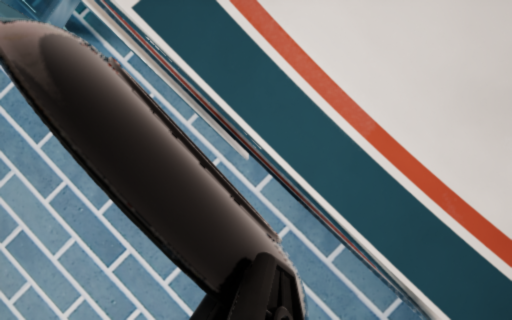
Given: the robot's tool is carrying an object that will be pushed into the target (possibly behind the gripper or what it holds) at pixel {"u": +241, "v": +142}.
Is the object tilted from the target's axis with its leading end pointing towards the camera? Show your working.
If it were straight, the object would be seen about 93° from end-on
It's seen about 91° from end-on
Its back end leans 93 - 91 = 2° towards the camera, so its leading end points away from the camera
Answer: no
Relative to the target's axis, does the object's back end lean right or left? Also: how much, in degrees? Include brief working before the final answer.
Leading end at (199, 150)
20 mm back along its center line: (159, 187)
If it were straight, that would be at (161, 189)
The difference has a component of 2.9 px left
At about 2.73 px/mm, that's 2.9 / 2.73 = 1.1 mm
Its back end leans asin(1.1 / 20) = 3° that way, so its leading end points right
Answer: left, 3°
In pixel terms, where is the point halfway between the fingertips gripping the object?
(262, 270)
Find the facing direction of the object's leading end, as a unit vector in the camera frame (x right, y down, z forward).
[0.73, -0.68, 0.06]
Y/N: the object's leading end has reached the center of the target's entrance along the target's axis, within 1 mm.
no
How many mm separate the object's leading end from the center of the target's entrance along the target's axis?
12.8 mm
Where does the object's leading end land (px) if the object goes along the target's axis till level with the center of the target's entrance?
(223, 125)
